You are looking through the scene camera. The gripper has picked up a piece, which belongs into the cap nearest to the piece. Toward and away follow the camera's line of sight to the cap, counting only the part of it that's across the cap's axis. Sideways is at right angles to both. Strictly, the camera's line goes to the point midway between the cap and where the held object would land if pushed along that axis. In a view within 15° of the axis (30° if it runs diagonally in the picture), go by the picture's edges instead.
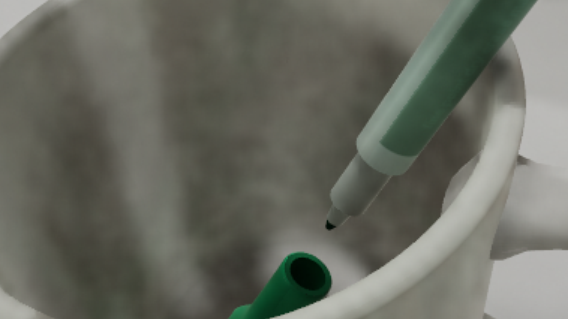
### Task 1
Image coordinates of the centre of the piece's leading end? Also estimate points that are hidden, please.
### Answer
[327, 228]
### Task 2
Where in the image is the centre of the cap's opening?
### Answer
[307, 273]
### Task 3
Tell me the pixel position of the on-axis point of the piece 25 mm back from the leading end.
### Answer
[392, 139]
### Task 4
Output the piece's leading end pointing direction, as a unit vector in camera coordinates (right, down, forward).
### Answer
[-0.37, 0.65, 0.66]
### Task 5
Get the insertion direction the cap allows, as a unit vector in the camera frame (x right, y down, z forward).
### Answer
[-0.37, 0.64, 0.68]
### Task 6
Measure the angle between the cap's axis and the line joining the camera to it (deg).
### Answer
42.9
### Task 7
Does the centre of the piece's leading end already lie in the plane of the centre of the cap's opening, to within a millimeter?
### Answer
no
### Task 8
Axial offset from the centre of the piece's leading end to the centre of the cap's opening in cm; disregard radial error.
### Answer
0.7 cm
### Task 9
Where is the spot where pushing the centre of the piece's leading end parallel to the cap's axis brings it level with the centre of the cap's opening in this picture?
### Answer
[310, 251]
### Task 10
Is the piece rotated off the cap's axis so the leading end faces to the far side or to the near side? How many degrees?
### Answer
1.1 deg to the near side
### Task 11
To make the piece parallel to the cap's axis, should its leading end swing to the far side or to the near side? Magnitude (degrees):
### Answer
1.1 deg to the far side
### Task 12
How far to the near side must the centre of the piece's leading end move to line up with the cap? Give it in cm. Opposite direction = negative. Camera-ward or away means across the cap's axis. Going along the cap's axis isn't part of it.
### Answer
0.5
